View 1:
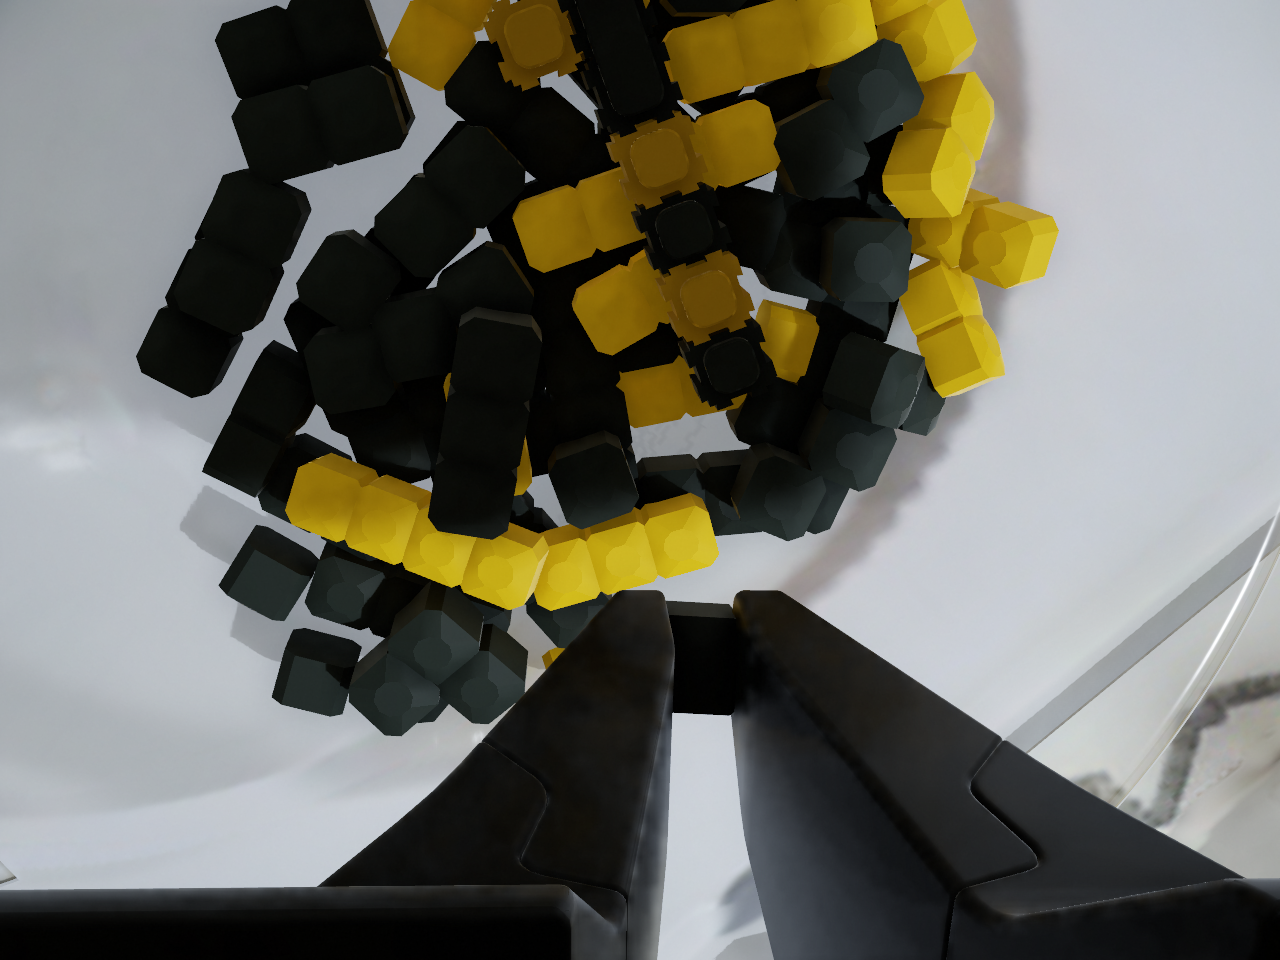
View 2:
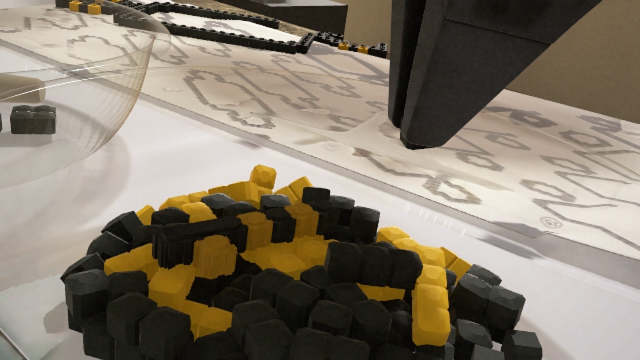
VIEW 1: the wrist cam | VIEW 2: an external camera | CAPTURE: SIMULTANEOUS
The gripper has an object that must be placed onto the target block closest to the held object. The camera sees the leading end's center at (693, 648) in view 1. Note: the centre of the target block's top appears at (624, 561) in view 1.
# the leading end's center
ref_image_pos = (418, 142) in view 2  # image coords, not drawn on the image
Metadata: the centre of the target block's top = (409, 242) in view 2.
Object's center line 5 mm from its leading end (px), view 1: (698, 661)
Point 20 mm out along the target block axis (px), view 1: (639, 630)
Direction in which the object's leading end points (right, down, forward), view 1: [-0.05, -0.10, 0.99]
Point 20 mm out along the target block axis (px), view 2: (423, 177)
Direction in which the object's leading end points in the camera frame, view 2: [0.03, 0.87, 0.48]
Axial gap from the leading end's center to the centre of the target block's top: 28.4 mm
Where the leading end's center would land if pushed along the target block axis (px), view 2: (398, 234)
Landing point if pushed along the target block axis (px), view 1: (661, 546)

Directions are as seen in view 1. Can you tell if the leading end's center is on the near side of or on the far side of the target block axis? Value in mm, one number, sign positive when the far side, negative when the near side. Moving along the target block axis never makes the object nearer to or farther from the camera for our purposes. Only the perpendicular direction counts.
-0.5

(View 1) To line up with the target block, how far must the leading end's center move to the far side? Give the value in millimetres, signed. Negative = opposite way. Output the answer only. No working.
0.5

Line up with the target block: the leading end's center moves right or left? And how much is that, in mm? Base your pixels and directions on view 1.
Left, 4.4 mm

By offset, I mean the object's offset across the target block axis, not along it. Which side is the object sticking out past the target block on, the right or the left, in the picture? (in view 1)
right

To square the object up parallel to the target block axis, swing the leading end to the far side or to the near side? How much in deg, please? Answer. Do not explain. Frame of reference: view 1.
Near side, 11 deg

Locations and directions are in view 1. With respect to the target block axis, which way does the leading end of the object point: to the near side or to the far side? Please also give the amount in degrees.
Far side, 11 deg

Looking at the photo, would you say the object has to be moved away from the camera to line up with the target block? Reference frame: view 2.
No

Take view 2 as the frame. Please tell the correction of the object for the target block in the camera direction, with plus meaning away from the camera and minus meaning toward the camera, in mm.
-2.9 mm

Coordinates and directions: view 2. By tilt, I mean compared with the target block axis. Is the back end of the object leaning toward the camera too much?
Yes

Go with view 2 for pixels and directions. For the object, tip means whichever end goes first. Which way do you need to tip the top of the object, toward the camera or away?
away
